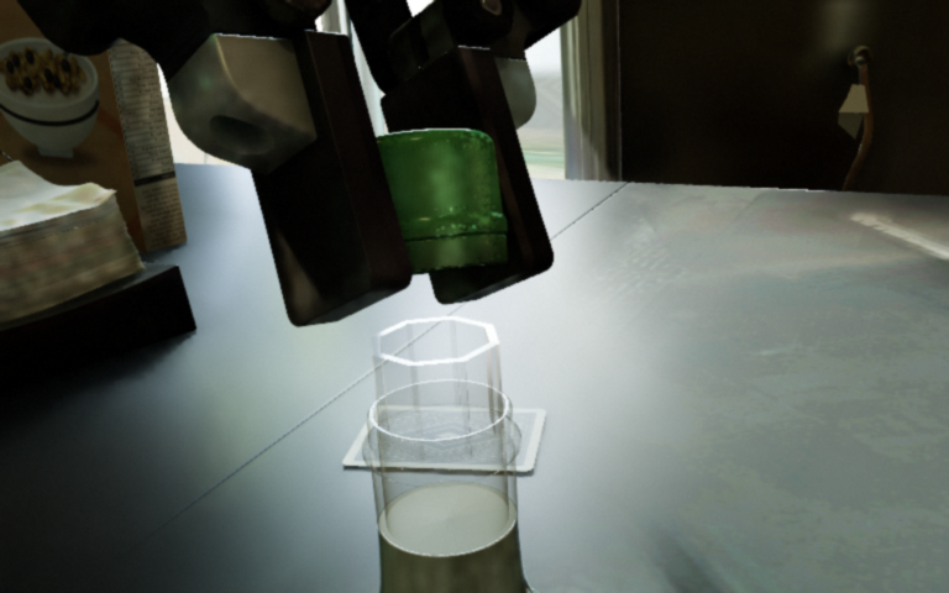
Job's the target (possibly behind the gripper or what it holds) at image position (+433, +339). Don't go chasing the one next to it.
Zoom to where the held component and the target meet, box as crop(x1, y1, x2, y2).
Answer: crop(250, 130, 570, 450)
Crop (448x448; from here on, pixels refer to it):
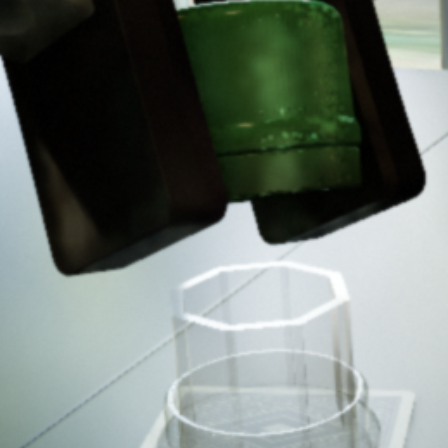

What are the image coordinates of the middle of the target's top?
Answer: (257, 293)

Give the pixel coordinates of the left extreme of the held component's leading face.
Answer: (130, 213)

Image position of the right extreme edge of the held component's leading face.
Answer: (362, 187)

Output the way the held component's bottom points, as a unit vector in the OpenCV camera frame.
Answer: [0.11, 0.99, 0.01]

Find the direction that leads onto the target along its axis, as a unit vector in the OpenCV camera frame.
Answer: [0.06, 0.94, 0.33]

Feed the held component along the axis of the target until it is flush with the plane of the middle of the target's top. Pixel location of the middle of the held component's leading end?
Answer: (254, 294)

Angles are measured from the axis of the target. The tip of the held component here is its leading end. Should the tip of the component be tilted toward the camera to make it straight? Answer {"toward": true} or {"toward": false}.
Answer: {"toward": false}

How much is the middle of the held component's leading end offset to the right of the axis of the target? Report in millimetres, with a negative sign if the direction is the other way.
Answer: -0.4

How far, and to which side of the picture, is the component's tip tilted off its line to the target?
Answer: 2° to the right

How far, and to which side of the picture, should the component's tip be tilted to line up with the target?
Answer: 2° to the left
